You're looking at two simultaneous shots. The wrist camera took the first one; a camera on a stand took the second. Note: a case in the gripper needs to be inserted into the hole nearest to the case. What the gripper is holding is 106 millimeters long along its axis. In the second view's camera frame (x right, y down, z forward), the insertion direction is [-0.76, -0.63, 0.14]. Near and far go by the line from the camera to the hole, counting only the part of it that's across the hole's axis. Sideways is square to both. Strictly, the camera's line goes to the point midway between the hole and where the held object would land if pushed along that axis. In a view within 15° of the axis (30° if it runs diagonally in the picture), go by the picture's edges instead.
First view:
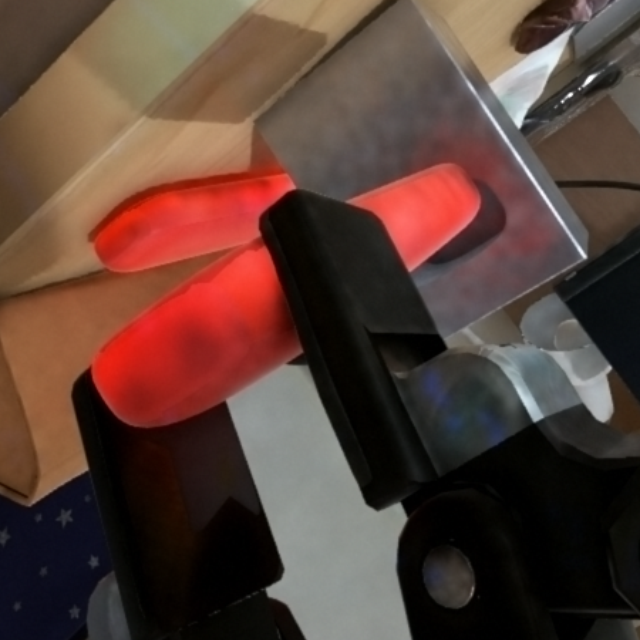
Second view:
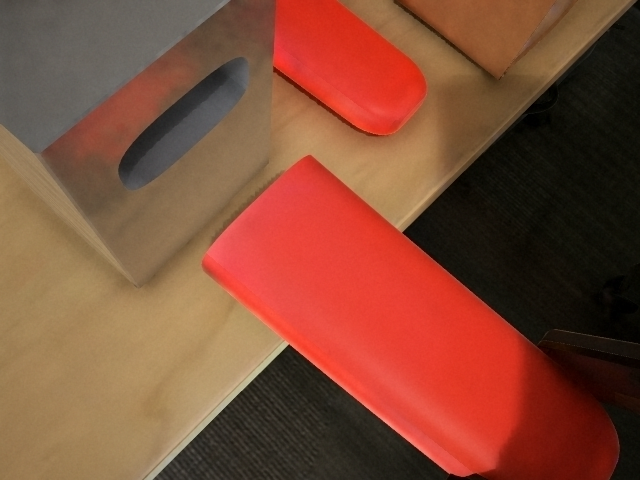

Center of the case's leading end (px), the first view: (410, 221)
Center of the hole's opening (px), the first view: (438, 235)
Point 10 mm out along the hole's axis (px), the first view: (430, 240)
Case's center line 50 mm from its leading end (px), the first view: (344, 260)
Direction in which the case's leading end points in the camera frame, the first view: [0.28, -0.15, 0.95]
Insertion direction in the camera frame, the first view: [0.30, -0.14, 0.94]
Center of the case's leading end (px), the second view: (259, 212)
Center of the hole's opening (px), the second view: (188, 123)
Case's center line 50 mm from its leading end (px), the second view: (406, 335)
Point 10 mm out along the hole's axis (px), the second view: (216, 146)
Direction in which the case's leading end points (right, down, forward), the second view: [-0.76, -0.63, 0.16]
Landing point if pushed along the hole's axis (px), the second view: (181, 147)
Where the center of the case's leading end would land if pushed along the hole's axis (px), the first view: (435, 209)

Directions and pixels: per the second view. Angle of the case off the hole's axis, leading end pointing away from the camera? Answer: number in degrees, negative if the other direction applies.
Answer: +1.3

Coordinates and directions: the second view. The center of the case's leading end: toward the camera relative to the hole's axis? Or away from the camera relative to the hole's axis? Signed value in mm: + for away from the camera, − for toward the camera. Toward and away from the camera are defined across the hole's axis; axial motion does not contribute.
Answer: +6

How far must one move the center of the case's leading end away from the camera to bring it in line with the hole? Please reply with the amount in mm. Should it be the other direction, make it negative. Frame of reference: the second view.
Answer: -6
